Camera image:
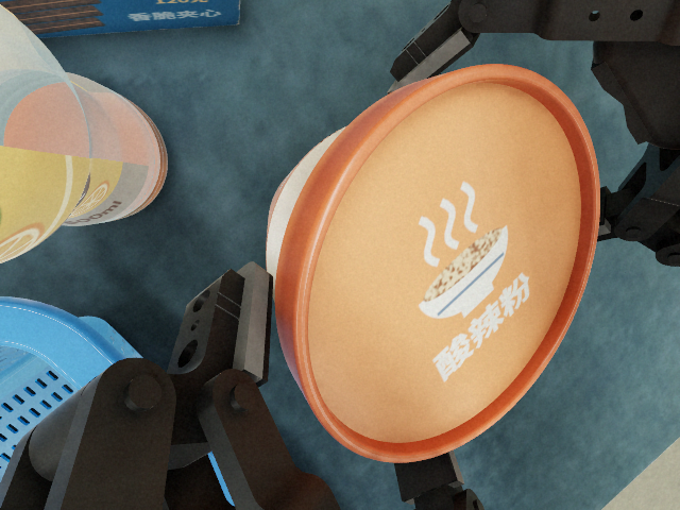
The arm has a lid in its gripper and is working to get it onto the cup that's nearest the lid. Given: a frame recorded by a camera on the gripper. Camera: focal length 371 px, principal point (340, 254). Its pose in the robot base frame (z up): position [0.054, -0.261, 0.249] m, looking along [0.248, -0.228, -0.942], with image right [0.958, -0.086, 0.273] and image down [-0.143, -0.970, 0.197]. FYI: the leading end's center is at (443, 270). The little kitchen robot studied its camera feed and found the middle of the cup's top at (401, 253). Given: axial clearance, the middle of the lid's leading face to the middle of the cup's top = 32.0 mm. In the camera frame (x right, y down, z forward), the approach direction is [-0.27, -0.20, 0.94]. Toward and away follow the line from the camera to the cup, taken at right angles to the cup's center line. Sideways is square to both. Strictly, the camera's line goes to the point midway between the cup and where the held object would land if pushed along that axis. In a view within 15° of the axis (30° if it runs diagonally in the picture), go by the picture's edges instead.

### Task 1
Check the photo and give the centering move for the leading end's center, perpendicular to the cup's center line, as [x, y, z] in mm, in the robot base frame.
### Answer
[-0.2, -0.6, 0.0]

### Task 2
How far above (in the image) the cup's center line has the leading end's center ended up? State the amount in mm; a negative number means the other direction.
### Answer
1

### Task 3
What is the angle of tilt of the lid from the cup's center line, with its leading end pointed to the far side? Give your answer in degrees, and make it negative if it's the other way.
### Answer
-14

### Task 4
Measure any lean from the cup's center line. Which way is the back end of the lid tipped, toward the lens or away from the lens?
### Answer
Away from the lens

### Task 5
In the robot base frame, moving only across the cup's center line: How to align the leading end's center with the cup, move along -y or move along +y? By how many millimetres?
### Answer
-y, 1 mm

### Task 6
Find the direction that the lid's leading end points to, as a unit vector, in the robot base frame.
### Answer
[-0.22, 0.12, -0.97]
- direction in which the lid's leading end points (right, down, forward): [-0.49, -0.27, 0.83]
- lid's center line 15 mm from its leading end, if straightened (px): (470, 283)
